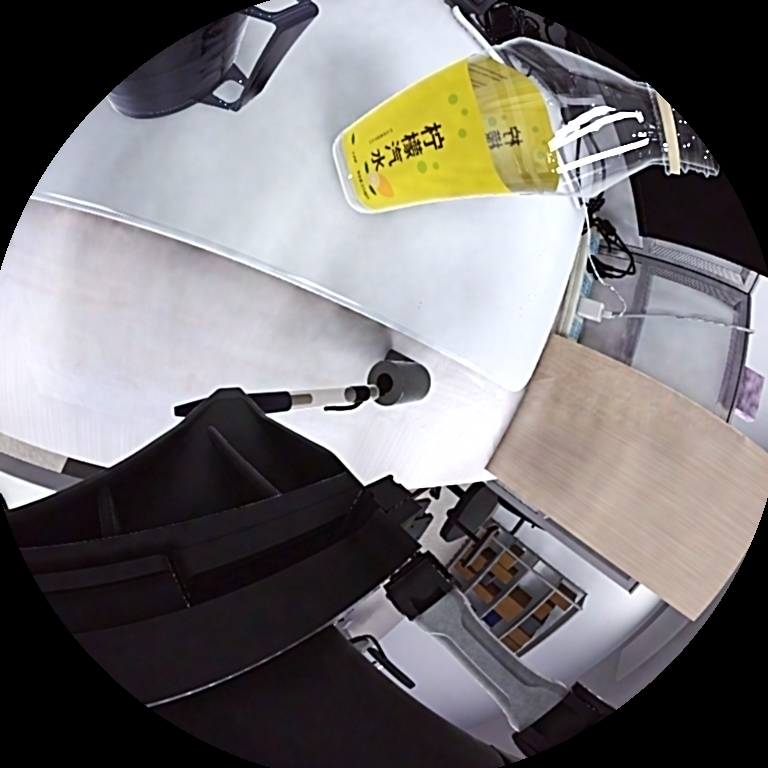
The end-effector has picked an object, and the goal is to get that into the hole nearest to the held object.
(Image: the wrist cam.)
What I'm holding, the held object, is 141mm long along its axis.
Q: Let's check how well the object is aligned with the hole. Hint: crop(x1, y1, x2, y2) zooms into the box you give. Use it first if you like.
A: crop(320, 320, 420, 420)
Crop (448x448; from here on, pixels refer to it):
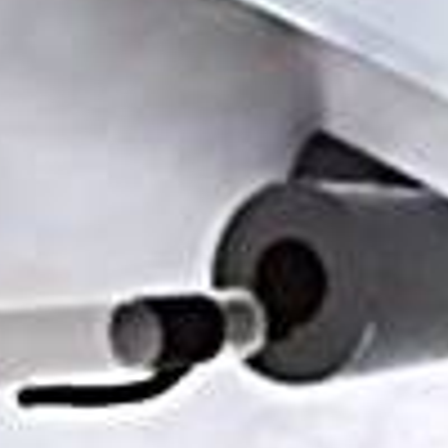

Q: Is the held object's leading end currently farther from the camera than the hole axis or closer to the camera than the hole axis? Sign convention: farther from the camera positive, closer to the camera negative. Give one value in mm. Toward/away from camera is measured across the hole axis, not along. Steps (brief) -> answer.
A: Leading end at (278, 319), hole at (288, 284)
Gap along the axis ≈ 0.5 mm
Pushed straight in, it lands at (280, 319)
Its miss has a component of 11.2 px farther from the camera
Scale that way ≈ 4.91 px/mm
Offset = 11.2 / 4.91 = 2.3 mm
=> 2.3

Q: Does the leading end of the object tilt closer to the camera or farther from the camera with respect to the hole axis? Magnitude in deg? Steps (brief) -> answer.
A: Leading end at (278, 319)
50 mm back along its center line: (51, 341)
If it were straight, that would be at (56, 340)
The difference has a component of 5.1 px farther from the camera
At about 5.06 px/mm, that's 5.1 / 5.06 = 1.0 mm
Its rear end leans asin(1.0 / 50) = 1° that way, so its leading end points closer to the camera
=> closer, 1 degree

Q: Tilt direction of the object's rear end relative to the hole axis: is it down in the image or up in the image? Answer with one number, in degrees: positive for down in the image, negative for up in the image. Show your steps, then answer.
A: Leading end at (278, 319)
50 mm back along its center line: (51, 341)
If it were straight, that would be at (56, 340)
The difference has a component of 1.4 px down in the image
At about 7.47 px/mm, that's 1.4 / 7.47 = 0.2 mm
Its rear end leans asin(0.2 / 50) = 0° that way
=> 0

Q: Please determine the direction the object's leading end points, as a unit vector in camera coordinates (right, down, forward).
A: [0.60, -0.04, 0.80]

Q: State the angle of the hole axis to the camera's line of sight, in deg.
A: 36 degrees
